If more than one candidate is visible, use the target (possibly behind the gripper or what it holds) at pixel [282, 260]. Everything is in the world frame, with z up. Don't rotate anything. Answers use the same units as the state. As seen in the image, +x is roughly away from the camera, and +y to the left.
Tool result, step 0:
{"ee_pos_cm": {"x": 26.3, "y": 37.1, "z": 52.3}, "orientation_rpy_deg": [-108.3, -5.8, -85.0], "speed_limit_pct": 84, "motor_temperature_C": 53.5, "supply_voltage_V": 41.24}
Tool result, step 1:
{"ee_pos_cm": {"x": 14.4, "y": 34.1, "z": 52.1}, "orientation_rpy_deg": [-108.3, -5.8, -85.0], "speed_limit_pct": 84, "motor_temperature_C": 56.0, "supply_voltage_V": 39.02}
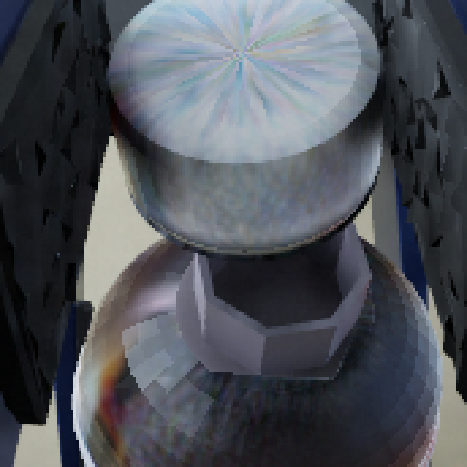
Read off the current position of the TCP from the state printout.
{"x": 14.4, "y": 34.1, "z": 52.1}
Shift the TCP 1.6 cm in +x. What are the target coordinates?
{"x": 16.0, "y": 34.1, "z": 52.1}
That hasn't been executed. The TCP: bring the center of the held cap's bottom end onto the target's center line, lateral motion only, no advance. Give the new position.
{"x": 14.5, "y": 33.5, "z": 52.1}
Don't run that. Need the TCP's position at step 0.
{"x": 26.3, "y": 37.1, "z": 52.3}
